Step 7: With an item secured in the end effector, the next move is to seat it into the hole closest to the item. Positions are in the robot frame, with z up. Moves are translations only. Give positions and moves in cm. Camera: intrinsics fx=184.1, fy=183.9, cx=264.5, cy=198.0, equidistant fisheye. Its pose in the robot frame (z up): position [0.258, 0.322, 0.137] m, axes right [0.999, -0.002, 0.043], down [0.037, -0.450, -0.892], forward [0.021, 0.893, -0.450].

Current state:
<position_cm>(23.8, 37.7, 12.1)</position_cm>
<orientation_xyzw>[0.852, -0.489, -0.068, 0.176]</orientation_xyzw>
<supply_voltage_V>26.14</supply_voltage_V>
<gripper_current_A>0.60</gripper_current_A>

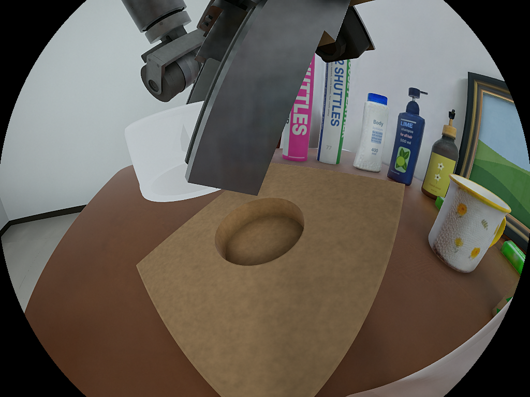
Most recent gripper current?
0.60 A
